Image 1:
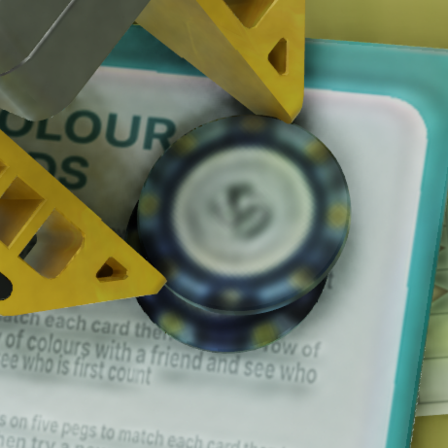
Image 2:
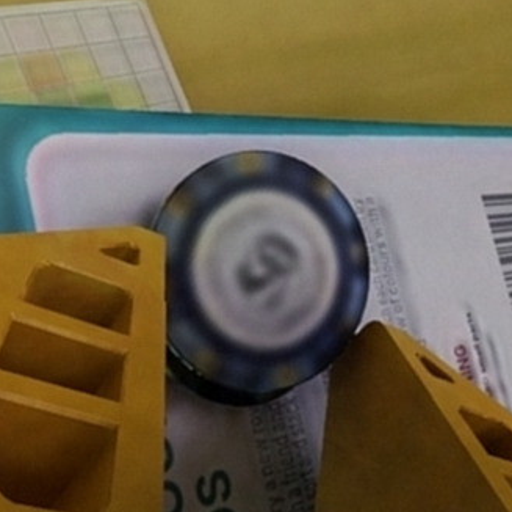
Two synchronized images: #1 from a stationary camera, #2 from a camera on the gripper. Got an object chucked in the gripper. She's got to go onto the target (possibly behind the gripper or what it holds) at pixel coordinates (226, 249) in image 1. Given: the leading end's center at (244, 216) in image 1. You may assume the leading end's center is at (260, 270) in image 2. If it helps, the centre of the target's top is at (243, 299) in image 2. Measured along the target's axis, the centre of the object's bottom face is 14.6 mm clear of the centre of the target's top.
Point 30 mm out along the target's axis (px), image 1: (225, 221)
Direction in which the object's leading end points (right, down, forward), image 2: [-0.39, 0.05, 0.92]
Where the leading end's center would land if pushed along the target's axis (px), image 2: (221, 287)
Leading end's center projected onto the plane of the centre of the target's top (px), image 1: (244, 230)
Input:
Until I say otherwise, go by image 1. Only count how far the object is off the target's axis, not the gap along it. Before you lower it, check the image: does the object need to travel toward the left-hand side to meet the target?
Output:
Yes
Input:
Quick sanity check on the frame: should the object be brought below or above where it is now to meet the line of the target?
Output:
Below
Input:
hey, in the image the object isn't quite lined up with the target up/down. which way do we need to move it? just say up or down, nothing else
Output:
down
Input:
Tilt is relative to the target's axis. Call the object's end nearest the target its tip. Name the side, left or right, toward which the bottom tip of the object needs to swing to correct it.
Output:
left
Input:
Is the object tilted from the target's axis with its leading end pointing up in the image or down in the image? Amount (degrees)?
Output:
Down, 12°
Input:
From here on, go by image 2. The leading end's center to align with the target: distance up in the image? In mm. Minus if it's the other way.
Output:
-3.6
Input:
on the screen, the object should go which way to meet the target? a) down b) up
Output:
a
